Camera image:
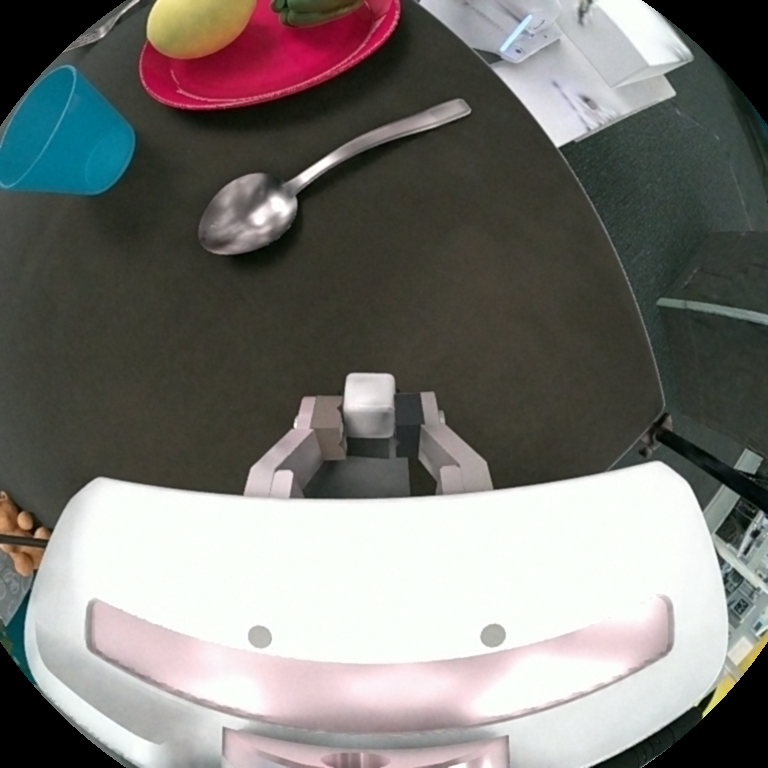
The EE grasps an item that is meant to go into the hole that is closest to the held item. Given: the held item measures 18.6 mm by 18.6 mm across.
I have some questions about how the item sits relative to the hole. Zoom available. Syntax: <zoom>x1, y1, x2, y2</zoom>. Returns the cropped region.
<zoom>320, 380, 430, 490</zoom>
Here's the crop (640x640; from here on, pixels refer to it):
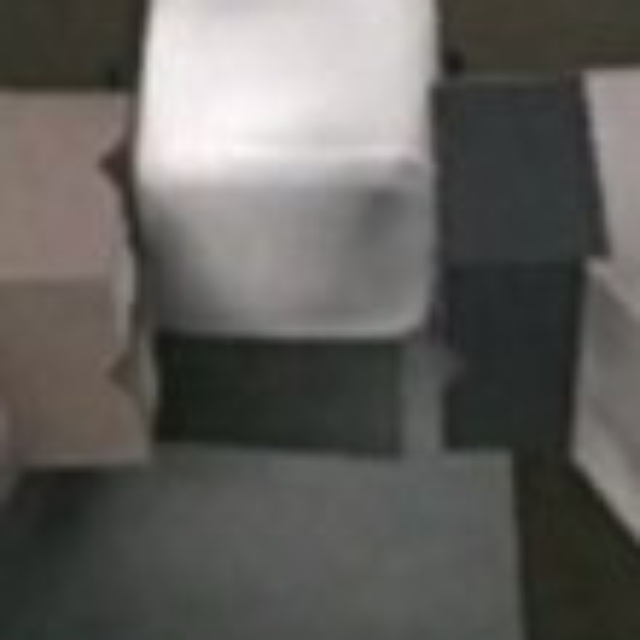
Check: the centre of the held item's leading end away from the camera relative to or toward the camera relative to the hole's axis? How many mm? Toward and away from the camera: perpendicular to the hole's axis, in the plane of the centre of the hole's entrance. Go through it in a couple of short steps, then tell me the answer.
Leading end at (290, 237), hole at (274, 314)
Gap along the axis ≈ 12.0 mm
Pushed straight in, it lands at (267, 331)
Its miss has a component of 18.3 px toward the camera
Scale that way ≈ 11.05 px/mm
Offset = 18.3 / 11.05 = 1.7 mm
So: toward, 1.7 mm
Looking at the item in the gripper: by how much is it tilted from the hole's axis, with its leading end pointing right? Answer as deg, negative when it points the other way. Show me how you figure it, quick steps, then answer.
Leading end at (290, 237)
10 mm back along its center line: (290, 142)
If it were straight, that would be at (312, 148)
The difference has a component of 22.1 px left
At about 15.35 px/mm, that's 22.1 / 15.35 = 1.4 mm
Its rear end leans asin(1.4 / 10) = 8° that way, so its leading end points right
So: 8
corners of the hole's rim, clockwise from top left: (128, 174), (424, 203), (435, 463), (106, 436)
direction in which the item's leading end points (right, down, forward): [-0.04, 0.71, 0.71]
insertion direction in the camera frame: [-0.18, 0.67, 0.72]
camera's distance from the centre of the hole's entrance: 13.9 cm
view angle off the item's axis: 38°
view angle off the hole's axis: 34°
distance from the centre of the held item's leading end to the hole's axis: 1.7 mm
